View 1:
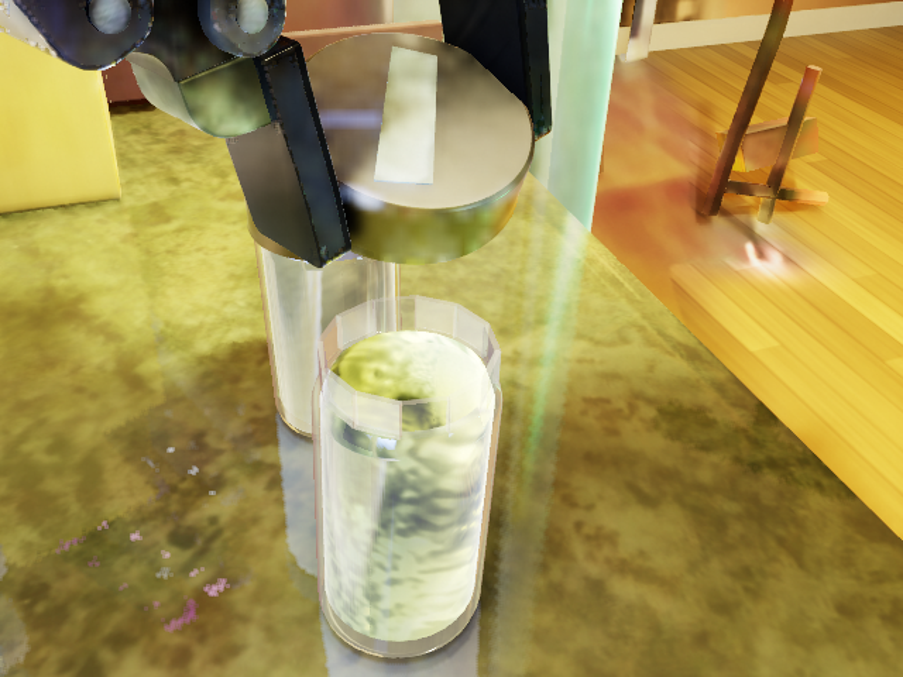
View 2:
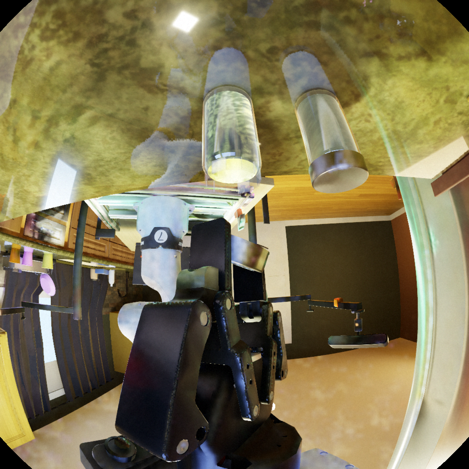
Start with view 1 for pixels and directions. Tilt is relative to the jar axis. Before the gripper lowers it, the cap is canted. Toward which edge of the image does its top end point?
Right

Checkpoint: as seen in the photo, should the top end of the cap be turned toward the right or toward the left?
left

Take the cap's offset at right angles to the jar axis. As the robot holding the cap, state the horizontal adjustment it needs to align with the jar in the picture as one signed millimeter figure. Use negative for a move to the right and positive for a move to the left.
-1.7 mm

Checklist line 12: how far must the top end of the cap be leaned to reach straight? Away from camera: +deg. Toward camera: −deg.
20.6°

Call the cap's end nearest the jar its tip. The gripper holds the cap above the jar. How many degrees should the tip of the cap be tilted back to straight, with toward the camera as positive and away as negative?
+20.6°
